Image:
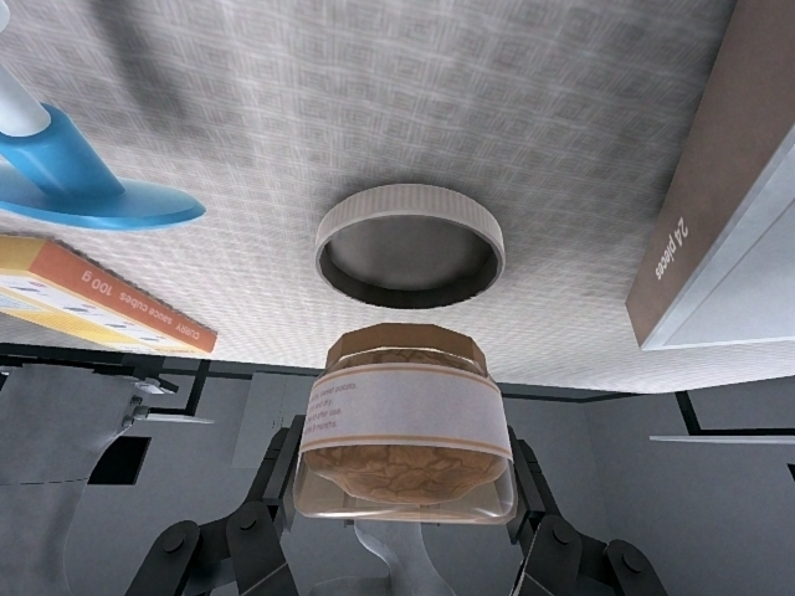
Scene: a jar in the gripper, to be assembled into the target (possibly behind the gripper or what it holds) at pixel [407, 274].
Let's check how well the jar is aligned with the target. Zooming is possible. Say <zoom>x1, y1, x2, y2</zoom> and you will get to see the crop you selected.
<zoom>170, 150, 610, 590</zoom>
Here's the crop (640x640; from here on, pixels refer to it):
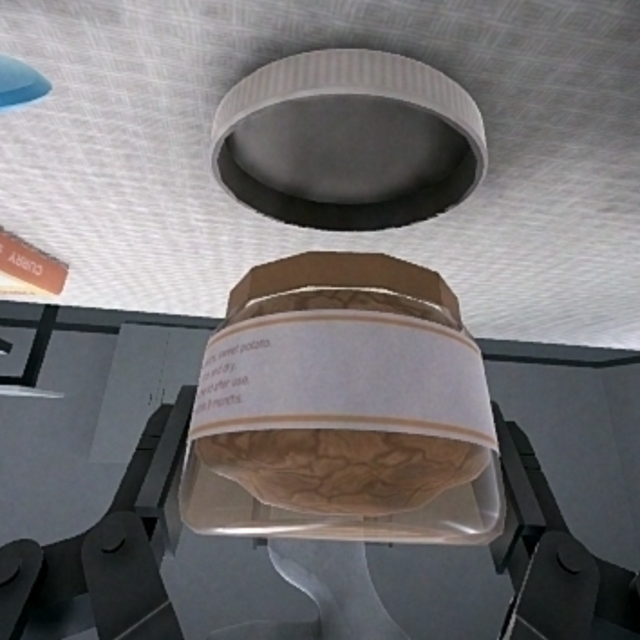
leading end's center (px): (342, 307)
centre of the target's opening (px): (345, 181)
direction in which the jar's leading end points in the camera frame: [0.03, -0.81, 0.59]
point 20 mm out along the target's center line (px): (344, 241)
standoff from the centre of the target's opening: 32 mm
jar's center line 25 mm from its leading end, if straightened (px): (340, 386)
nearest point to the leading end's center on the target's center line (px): (343, 280)
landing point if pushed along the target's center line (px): (344, 223)
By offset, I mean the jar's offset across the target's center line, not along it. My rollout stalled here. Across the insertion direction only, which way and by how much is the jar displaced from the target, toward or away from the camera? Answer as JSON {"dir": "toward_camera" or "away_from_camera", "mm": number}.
{"dir": "away_from_camera", "mm": 31}
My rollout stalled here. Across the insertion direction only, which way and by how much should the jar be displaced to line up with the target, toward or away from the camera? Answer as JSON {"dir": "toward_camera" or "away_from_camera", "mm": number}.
{"dir": "toward_camera", "mm": 31}
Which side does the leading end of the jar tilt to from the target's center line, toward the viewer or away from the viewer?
away
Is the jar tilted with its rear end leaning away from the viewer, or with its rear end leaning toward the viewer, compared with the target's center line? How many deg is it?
10 degrees toward
